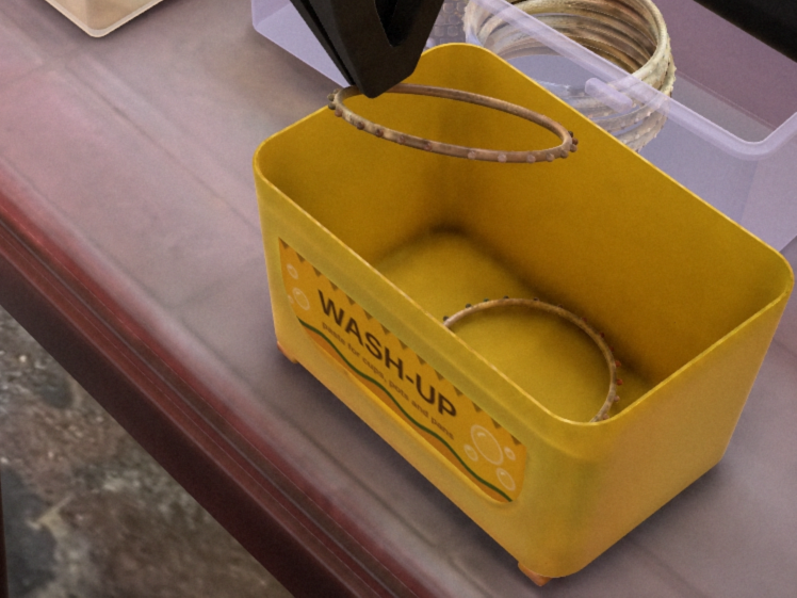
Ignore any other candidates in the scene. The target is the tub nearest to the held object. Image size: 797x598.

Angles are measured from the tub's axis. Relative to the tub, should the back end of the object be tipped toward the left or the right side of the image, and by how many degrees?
Toward the left side, 6 degrees
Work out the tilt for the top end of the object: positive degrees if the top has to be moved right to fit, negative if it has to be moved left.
-6°
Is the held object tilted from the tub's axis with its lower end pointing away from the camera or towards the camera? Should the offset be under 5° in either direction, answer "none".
Towards
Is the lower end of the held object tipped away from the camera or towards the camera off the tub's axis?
Towards
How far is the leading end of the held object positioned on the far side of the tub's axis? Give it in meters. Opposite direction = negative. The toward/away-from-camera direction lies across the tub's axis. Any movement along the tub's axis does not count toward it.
-0.0180
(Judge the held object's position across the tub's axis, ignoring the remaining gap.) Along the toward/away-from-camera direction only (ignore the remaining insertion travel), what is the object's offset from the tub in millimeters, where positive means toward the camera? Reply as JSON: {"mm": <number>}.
{"mm": 18.0}
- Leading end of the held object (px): (451, 126)
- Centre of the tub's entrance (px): (515, 215)
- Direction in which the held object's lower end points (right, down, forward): [-0.17, 0.93, 0.33]
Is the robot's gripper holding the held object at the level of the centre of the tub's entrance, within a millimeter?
No
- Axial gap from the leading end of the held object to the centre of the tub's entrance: 0.0427 m
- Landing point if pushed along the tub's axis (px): (442, 259)
